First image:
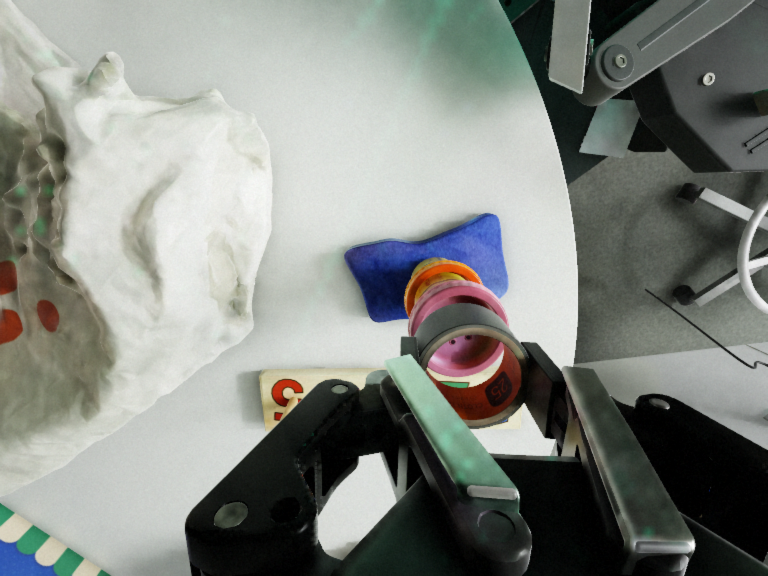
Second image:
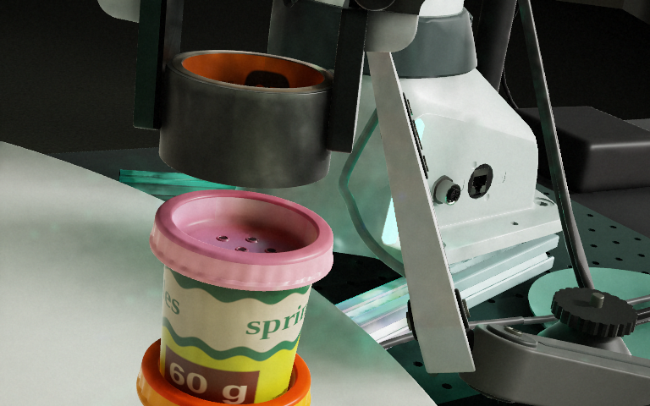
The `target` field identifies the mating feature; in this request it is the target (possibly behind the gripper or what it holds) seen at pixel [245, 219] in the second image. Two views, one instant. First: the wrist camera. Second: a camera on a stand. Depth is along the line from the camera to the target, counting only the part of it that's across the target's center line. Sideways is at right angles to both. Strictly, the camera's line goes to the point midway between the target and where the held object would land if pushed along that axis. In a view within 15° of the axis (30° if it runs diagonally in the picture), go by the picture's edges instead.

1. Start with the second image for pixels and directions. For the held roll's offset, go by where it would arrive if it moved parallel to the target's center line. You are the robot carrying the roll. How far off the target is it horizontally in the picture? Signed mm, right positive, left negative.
-2.2 mm

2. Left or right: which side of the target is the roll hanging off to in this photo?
left

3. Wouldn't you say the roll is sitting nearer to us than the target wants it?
Yes
